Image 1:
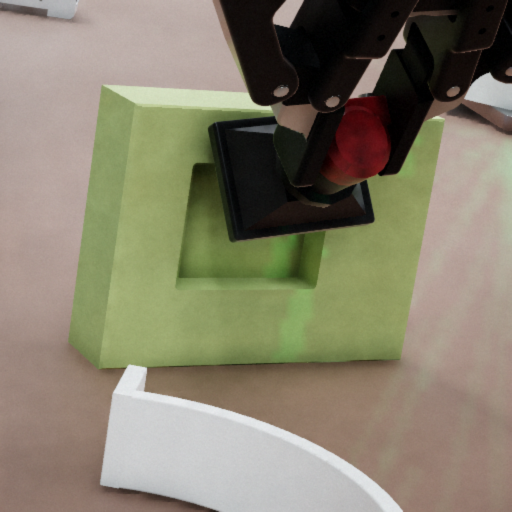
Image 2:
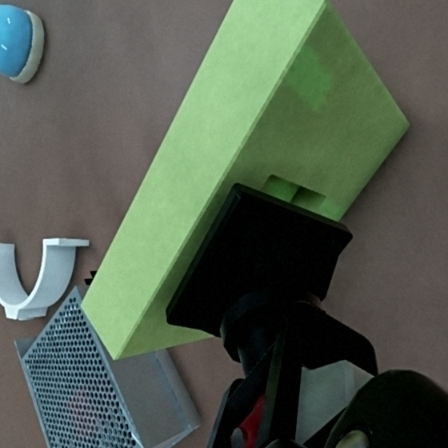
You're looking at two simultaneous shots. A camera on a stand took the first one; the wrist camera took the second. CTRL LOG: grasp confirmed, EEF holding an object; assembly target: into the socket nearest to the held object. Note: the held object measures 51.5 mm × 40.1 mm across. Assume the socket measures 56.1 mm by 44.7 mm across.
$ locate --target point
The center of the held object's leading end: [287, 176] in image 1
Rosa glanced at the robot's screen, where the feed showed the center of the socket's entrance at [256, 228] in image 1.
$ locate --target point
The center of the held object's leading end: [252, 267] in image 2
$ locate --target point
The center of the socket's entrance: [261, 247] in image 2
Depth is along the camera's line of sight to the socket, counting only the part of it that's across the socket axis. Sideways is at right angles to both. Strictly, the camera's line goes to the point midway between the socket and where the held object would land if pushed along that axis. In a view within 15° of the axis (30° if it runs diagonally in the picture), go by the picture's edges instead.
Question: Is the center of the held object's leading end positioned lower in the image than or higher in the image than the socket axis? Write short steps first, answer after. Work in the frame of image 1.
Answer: Leading end at [287, 176], socket at [256, 228]
Gap along the axis ≈ 13.3 mm
Pushed straight in, it lands at [268, 166]
Its miss has a component of 59.4 px up in the image
Scale that way ≈ 2.93 px/mm
Offset = 59.4 / 2.93 = 20.3 mm
Answer: Higher
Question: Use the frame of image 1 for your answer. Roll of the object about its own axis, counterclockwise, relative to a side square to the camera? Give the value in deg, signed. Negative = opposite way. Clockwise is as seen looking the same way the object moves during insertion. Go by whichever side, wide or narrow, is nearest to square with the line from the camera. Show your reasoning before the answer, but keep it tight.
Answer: Across its leading end, its midline runs from [276, 119] to [299, 234]
Square to the camera, that would run from [256, 126] to [319, 227]
So it's rolled about 23° clockwise
Answer: -23
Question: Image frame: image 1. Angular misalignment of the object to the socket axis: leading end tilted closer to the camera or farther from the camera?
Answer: Farther
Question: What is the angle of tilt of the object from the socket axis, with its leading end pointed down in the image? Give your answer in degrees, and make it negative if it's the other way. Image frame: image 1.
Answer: 23
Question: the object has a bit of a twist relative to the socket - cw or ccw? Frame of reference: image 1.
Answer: ccw
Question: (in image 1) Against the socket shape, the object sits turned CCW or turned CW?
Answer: CCW
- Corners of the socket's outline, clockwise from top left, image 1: [193, 162], [336, 167], [315, 289], [174, 290]
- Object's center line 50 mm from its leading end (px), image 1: [350, 137]
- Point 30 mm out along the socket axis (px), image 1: [299, 254]
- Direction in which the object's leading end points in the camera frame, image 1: [-0.37, 0.20, 0.91]
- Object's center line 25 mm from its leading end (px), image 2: [272, 328]
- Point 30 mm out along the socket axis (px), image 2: [316, 300]
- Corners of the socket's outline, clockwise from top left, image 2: [270, 173], [327, 196], [254, 297], [186, 305]
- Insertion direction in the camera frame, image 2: [-0.63, -0.63, 0.45]
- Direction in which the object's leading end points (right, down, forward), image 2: [-0.21, -0.63, 0.75]
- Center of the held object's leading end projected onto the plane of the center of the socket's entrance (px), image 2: [227, 242]
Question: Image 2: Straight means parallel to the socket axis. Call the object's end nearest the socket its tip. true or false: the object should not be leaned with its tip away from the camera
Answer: true
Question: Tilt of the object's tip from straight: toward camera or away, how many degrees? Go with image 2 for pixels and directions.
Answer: Away, 25°
